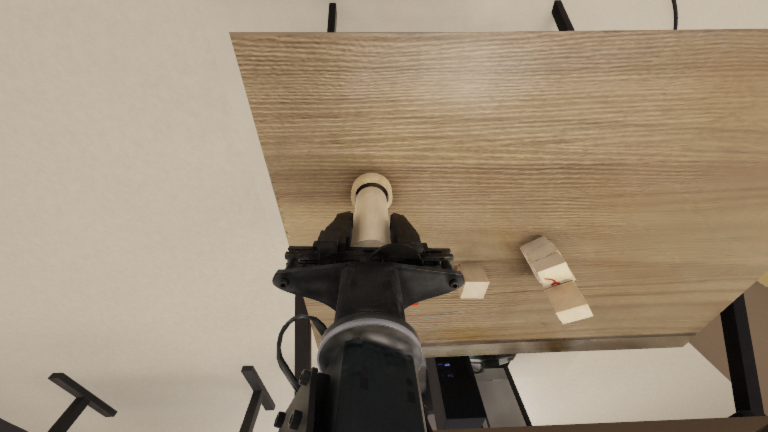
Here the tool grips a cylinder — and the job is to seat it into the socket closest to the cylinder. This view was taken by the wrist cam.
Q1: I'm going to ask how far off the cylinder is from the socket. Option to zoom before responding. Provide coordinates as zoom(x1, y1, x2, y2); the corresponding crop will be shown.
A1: zoom(310, 140, 450, 280)
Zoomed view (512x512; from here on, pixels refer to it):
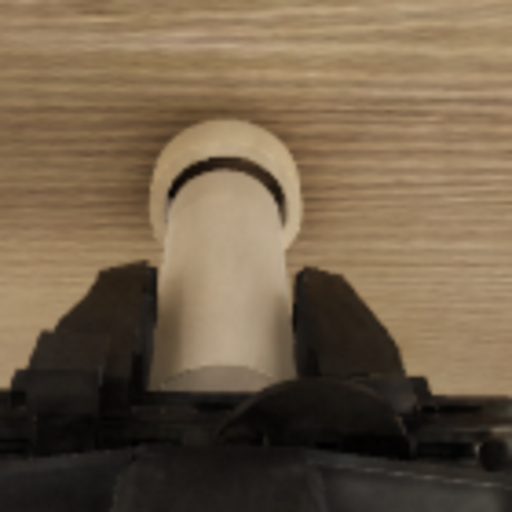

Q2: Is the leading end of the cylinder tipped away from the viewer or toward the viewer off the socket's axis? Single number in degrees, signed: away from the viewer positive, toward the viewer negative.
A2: +5

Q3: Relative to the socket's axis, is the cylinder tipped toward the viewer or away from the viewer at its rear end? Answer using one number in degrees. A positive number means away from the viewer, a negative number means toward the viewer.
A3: -5

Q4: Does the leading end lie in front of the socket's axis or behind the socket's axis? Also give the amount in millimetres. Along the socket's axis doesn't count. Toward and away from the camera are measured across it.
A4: 0.0 mm
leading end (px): [224, 221]
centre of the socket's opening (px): [225, 212]
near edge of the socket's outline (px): [226, 156]
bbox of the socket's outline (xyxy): [164, 157, 286, 263]
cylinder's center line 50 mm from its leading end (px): [223, 317]
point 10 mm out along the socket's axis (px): [225, 231]
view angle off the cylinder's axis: 25 degrees
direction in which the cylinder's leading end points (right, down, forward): [-0.04, -0.47, 0.88]
